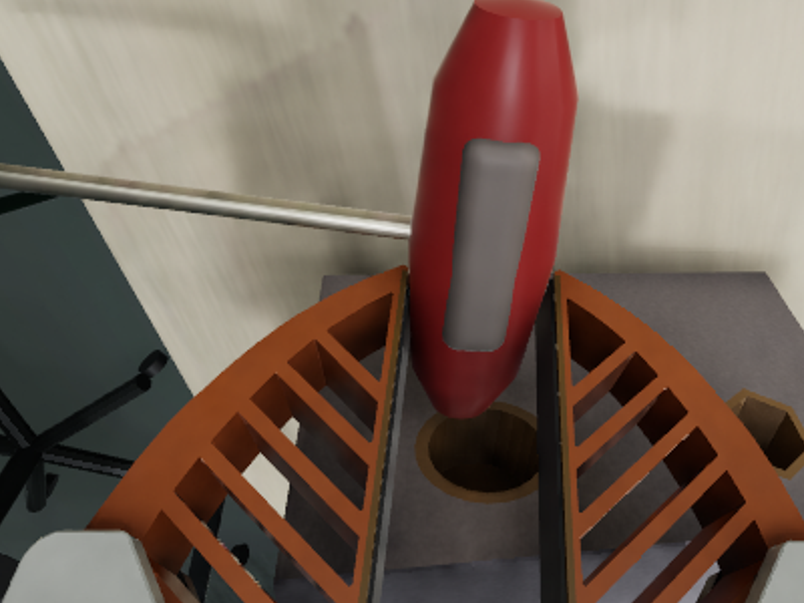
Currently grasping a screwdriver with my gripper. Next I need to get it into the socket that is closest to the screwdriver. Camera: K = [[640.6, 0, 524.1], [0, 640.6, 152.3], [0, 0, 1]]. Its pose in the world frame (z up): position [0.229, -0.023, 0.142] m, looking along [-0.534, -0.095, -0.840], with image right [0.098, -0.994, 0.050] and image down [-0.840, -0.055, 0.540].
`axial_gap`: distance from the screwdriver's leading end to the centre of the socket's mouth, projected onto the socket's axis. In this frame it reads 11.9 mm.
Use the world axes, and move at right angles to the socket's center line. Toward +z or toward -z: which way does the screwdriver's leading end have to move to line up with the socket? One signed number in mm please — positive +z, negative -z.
2
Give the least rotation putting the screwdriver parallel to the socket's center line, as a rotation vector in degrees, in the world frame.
[0, 0, 1]
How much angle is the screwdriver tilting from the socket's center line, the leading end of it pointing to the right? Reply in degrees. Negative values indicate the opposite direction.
-1
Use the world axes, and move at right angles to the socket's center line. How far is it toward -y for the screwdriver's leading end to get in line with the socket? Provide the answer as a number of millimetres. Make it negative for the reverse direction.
7
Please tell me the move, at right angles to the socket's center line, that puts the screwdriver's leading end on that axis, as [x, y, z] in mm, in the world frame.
[-0.2, -6.7, 2.2]
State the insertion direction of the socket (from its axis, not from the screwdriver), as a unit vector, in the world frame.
[-1.00, 0.03, 0.00]
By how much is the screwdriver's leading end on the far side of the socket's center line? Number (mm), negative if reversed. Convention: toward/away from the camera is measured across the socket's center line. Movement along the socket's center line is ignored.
1
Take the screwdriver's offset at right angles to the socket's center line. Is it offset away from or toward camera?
Away
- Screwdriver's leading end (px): (459, 402)
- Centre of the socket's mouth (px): (486, 448)
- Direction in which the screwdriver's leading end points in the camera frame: [-0.15, 0.83, 0.53]
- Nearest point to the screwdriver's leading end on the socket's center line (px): (492, 413)
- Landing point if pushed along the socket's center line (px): (455, 437)
